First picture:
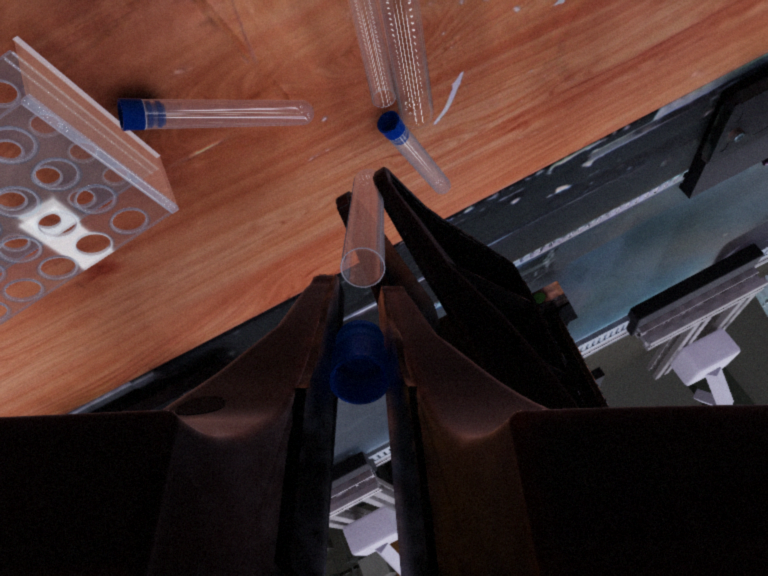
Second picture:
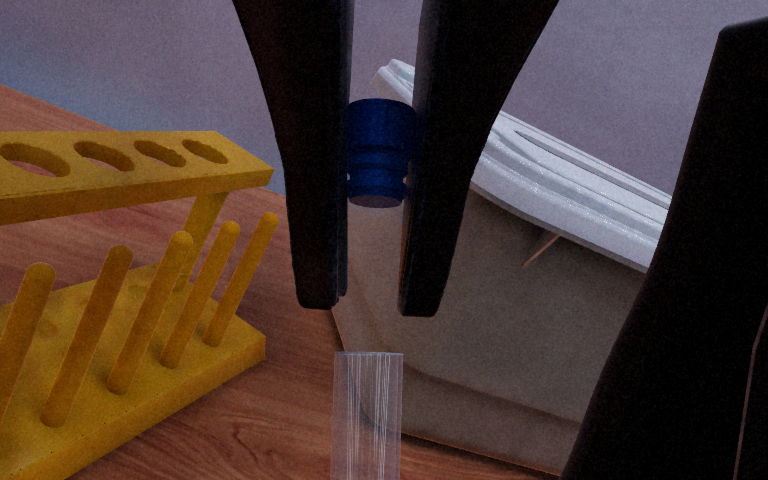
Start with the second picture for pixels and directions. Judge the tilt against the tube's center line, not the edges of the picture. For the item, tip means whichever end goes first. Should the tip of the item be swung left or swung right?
It should be swung right.
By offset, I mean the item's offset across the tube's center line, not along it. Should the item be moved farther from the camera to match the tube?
Yes
